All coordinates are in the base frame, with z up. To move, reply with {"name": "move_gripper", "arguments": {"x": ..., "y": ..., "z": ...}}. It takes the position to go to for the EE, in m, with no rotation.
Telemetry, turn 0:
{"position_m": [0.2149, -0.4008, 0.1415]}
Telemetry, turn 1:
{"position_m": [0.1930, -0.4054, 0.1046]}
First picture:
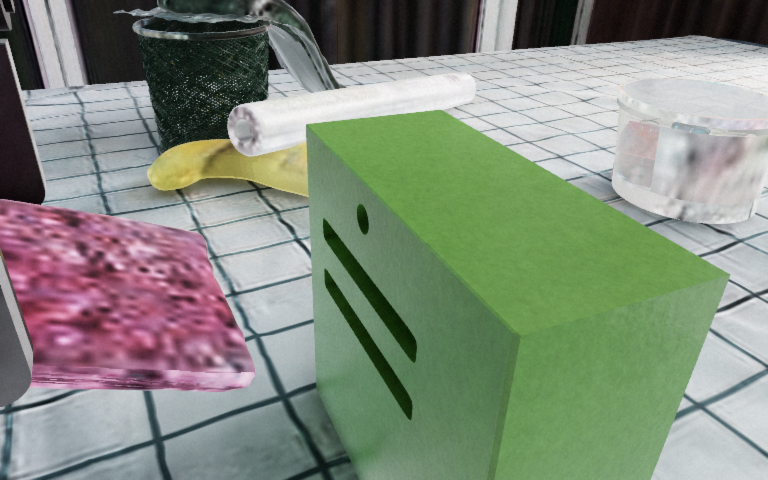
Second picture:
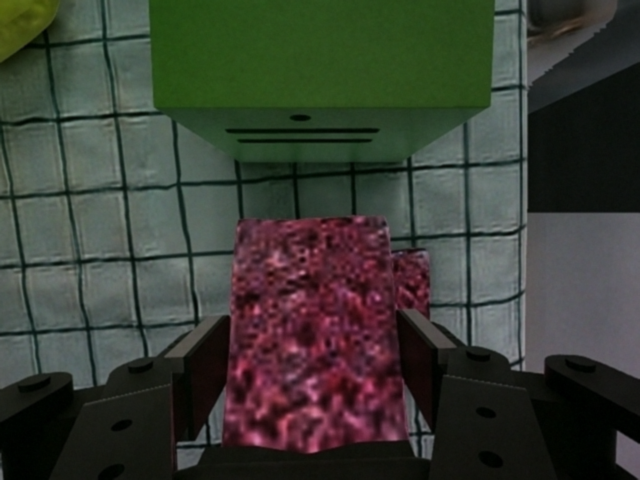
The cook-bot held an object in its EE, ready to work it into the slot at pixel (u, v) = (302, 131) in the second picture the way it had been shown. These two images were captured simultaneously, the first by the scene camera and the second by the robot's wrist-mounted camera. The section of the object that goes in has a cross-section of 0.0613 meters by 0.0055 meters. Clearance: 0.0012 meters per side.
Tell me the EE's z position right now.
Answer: 0.1046

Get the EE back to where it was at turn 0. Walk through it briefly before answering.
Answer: Now at [0.1930, -0.4054, 0.1046]
Move by [0.0219, 0.0046, 0.0369]
x: 0.1930 + 0.0219 = 0.2149
y: -0.4054 + 0.0046 = -0.4008
z: 0.1046 + 0.0369 = 0.1415
Final answer: {"name": "move_gripper", "arguments": {"x": 0.2149, "y": -0.4008, "z": 0.1415}}
